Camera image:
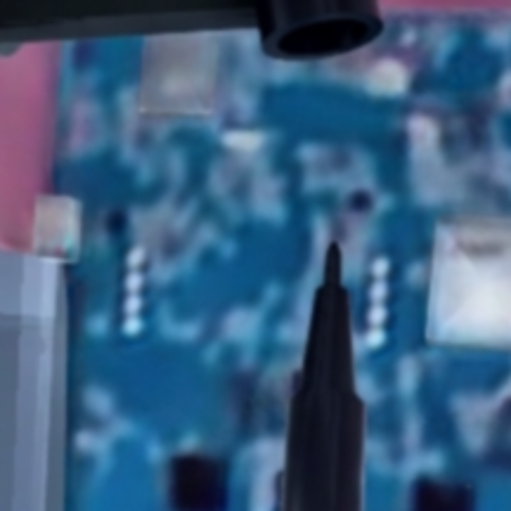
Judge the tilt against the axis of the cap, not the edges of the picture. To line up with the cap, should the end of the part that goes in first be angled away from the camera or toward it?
toward
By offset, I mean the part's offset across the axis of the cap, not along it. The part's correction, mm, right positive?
2 mm
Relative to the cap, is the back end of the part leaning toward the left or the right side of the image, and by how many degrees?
Toward the left side, 12 degrees
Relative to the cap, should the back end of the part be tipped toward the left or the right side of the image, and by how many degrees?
Toward the right side, 12 degrees
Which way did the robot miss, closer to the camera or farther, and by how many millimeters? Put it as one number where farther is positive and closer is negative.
+9 mm
